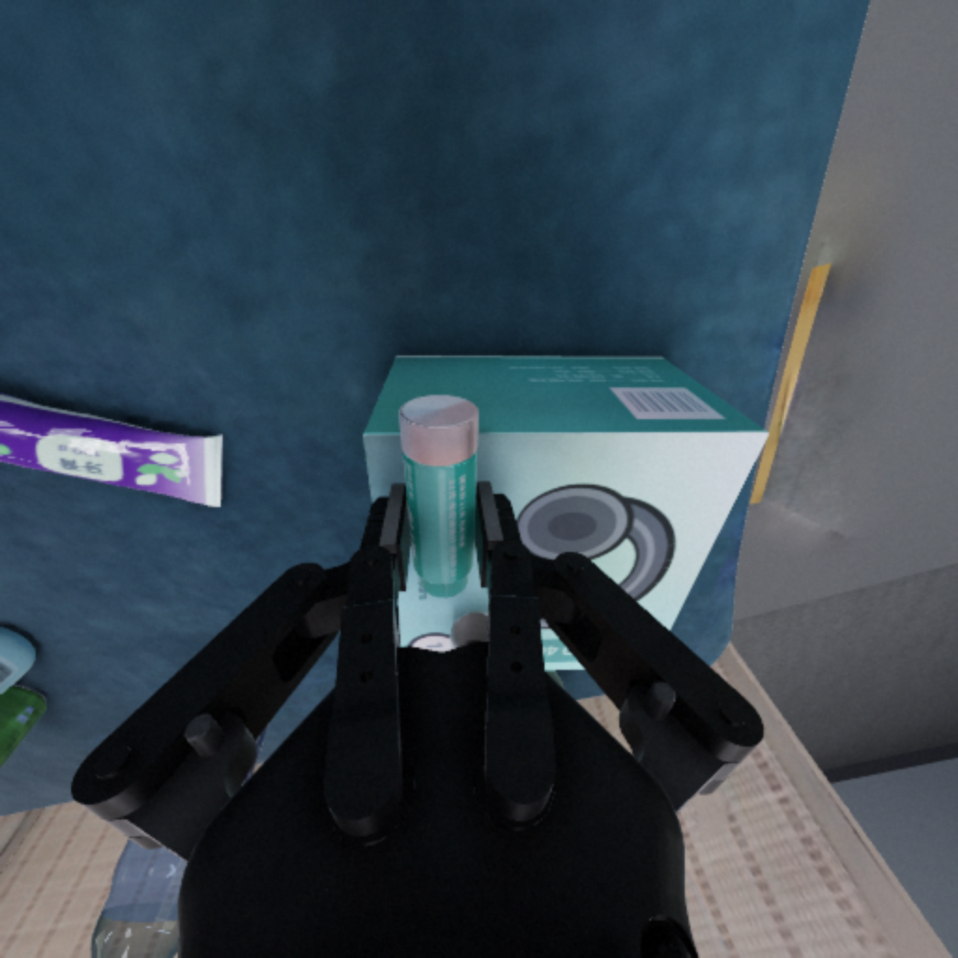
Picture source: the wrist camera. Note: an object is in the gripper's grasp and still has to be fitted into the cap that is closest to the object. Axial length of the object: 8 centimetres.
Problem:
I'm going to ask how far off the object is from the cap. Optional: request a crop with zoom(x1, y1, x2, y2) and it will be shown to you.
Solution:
zoom(260, 400, 540, 680)
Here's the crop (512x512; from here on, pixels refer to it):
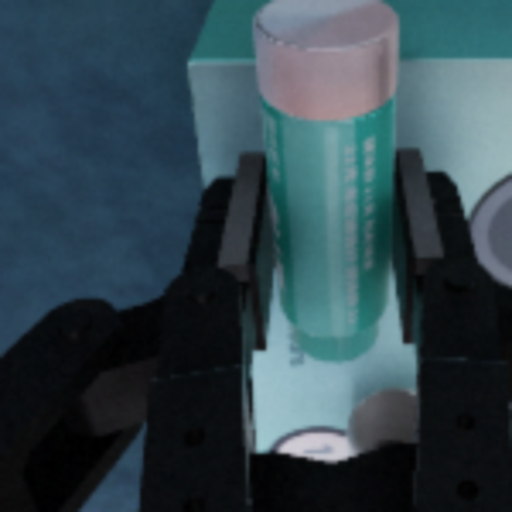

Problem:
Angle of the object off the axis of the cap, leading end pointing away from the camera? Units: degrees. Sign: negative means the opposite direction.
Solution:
+1

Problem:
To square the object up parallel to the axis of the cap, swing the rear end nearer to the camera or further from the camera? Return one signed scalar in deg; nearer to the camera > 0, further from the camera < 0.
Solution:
-1

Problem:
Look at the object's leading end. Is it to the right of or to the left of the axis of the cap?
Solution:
Left

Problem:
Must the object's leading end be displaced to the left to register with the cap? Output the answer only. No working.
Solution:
No

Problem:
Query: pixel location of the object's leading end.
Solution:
(336, 327)

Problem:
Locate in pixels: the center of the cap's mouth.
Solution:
(395, 425)

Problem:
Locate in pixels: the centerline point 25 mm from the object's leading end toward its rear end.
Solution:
(333, 248)

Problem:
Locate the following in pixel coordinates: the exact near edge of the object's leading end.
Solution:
(334, 363)

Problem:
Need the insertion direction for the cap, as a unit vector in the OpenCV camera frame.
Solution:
[-0.03, 0.84, 0.54]

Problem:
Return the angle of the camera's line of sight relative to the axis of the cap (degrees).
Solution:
36 degrees

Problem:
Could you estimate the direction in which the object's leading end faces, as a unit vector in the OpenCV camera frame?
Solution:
[-0.03, 0.83, 0.56]

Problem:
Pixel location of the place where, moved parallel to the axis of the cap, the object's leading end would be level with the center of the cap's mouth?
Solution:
(338, 423)
